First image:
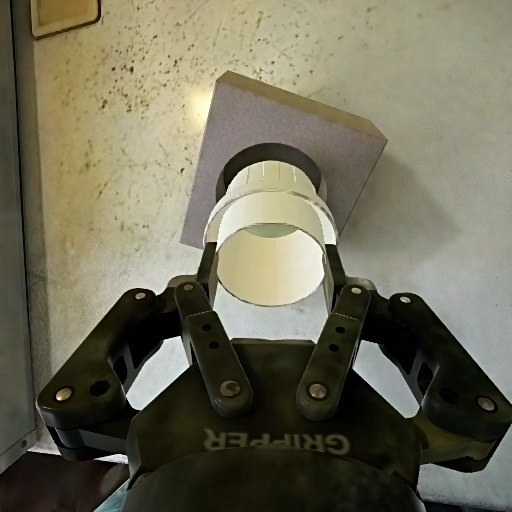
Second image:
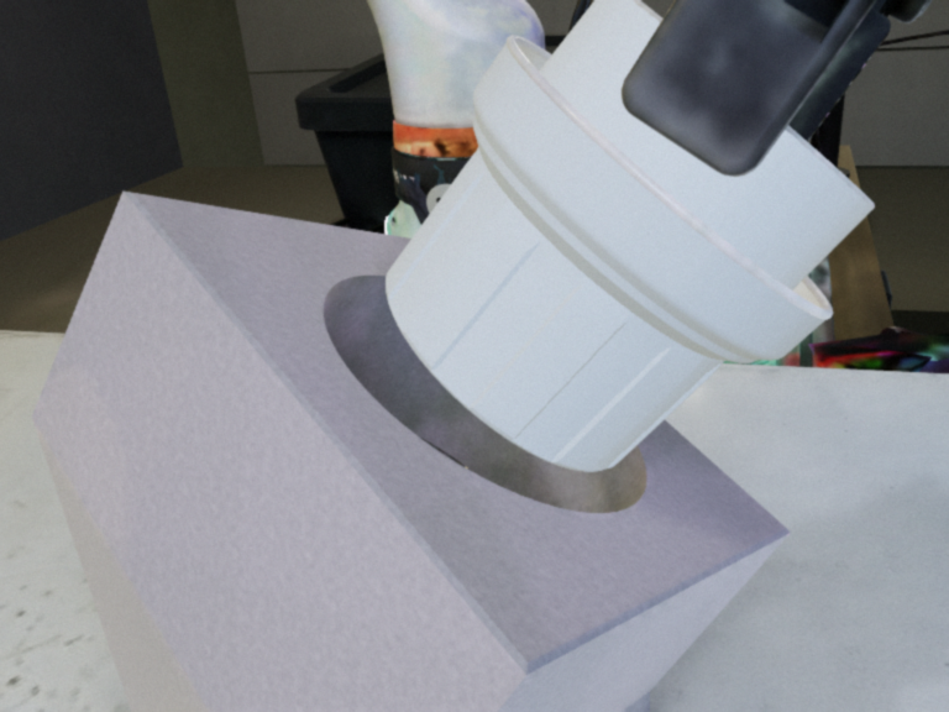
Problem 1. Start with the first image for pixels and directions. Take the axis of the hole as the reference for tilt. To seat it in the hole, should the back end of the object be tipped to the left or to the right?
left

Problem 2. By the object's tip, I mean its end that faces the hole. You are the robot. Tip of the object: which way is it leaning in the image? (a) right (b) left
b

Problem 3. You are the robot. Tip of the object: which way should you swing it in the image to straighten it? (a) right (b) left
a

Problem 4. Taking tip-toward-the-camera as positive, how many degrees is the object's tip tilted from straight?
8 degrees
